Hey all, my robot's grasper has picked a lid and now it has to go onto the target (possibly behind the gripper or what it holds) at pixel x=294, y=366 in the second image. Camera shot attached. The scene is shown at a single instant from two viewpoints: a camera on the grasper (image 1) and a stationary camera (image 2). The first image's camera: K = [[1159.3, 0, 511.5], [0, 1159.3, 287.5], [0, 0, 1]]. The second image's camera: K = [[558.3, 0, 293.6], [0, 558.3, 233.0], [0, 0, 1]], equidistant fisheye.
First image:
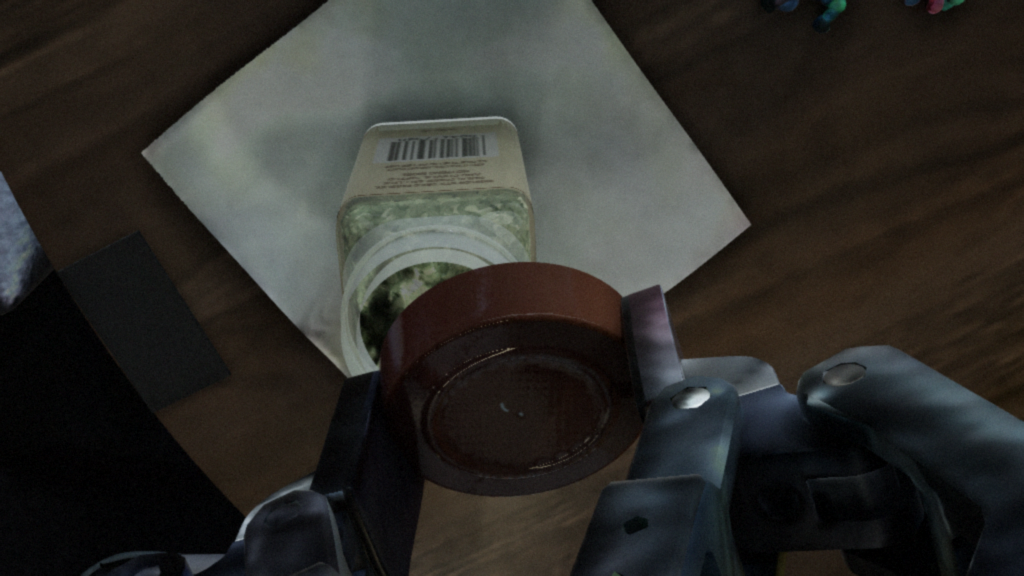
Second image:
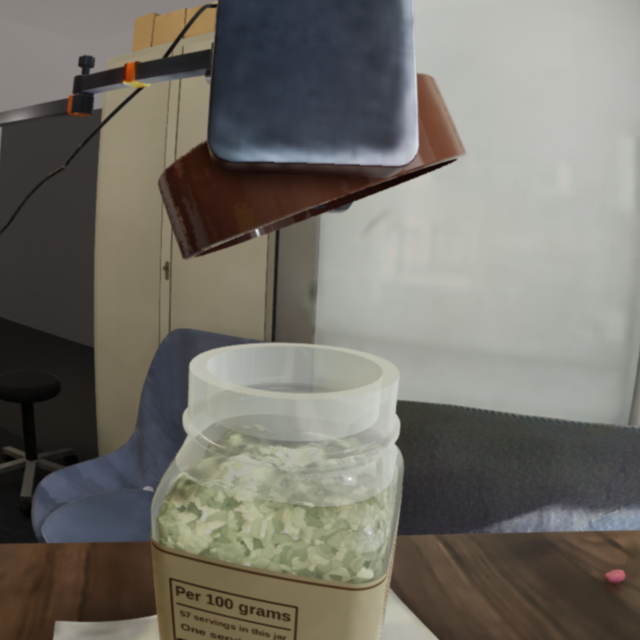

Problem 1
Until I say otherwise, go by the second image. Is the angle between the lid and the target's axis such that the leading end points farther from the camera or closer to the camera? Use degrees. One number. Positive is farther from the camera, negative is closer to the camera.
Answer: -1
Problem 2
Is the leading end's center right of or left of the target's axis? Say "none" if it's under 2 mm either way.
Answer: right
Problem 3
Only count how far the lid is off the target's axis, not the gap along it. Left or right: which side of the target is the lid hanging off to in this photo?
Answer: right
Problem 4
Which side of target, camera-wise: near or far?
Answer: Near.
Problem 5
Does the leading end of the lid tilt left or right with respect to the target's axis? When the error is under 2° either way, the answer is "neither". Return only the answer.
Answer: right
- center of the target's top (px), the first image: (438, 338)
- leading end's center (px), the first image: (511, 359)
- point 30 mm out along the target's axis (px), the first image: (436, 407)
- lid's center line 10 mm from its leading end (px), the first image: (519, 404)
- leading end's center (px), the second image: (326, 208)
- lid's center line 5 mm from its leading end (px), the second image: (314, 177)
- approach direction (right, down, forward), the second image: [-0.04, 1.00, 0.03]
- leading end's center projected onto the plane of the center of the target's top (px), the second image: (317, 391)
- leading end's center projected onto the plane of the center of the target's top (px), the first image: (505, 300)
